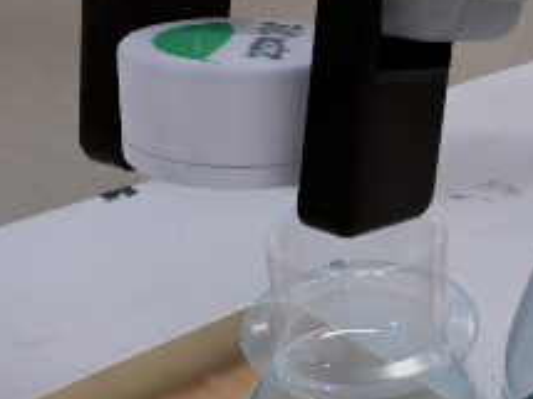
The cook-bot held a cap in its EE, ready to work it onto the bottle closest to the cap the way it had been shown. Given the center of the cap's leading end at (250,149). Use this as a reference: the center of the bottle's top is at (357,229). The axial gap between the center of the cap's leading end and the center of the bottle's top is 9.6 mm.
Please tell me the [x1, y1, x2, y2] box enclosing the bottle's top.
[265, 189, 447, 275]
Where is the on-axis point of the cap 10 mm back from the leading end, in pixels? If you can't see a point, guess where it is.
(246,79)
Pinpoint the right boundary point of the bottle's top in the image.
(447,222)
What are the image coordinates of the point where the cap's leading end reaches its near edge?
(248,190)
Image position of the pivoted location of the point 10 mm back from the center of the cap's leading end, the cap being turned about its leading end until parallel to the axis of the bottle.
(243,81)
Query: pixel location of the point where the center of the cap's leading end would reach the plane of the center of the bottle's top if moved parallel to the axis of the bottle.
(256,210)
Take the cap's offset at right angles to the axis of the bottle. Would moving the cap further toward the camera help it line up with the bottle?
Yes
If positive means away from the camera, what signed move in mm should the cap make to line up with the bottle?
-8.0 mm
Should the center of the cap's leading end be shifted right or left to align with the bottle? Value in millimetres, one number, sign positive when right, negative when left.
+13.8
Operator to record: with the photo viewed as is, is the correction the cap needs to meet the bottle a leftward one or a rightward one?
Rightward
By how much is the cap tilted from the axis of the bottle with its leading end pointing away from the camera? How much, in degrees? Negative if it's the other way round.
-5
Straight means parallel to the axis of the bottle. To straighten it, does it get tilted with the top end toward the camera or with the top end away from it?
Top toward
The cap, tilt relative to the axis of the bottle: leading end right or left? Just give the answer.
left
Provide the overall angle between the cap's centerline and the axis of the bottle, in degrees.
6
